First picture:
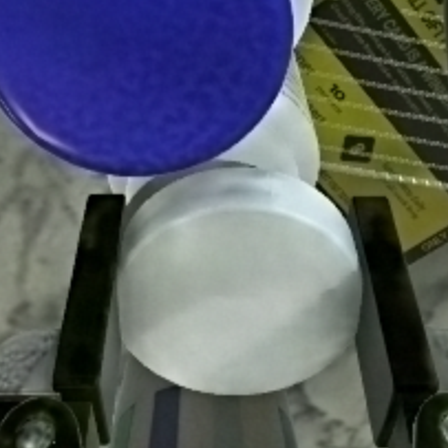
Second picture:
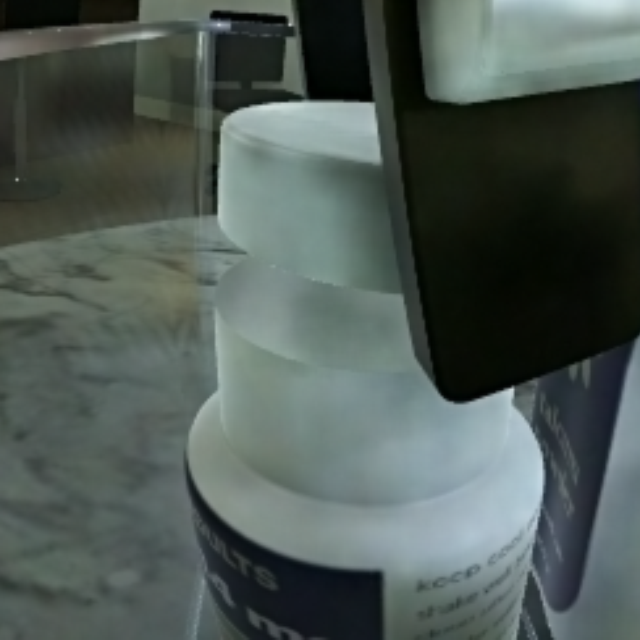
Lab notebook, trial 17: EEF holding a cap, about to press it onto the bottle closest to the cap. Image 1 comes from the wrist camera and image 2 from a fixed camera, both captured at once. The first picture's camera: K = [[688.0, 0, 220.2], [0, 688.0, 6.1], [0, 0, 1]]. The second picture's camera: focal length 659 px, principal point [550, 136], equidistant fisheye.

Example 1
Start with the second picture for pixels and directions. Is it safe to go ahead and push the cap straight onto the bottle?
No. Shift the cap 0.47 cm to the left and 0.30 cm further from the camera. Then push it straight on.
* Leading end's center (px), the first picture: [236, 263]
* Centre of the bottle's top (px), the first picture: [214, 238]
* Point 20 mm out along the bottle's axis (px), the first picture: [216, 313]
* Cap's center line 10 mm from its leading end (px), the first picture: [238, 303]
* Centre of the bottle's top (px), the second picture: [369, 292]
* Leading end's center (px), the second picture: [411, 221]
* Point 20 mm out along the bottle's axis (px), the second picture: [378, 142]
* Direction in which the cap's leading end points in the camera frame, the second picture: [-0.12, 0.98, 0.14]
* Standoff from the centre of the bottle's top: 1.12 cm
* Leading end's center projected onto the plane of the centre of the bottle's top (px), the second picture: [405, 305]
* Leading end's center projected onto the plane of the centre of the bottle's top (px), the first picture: [234, 224]
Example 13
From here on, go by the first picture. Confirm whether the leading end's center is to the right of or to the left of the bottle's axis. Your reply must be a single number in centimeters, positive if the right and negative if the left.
0.44
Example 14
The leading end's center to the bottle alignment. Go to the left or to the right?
Left
